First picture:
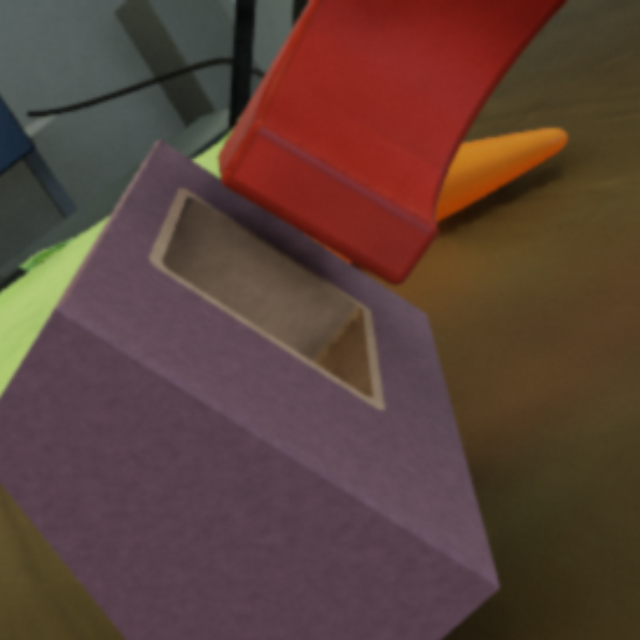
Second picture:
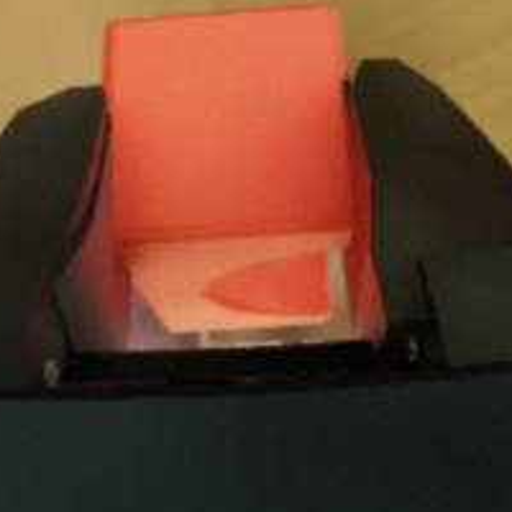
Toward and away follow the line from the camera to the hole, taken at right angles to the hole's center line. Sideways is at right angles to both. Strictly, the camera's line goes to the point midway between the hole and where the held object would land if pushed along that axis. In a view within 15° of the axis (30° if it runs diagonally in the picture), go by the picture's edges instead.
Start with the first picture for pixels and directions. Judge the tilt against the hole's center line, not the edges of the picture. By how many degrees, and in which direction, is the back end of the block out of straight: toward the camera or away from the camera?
8°, away from the camera
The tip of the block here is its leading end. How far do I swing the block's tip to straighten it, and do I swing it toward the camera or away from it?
8°, away from the camera
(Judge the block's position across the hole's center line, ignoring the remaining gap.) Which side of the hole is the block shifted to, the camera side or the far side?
The far side, 10.2 mm.
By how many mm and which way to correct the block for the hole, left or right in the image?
2.9 mm right
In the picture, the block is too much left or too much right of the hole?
Too much left
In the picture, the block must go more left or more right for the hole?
More right
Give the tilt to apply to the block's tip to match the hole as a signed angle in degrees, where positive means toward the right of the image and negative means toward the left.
-4°
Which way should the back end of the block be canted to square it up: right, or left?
It should be canted right.
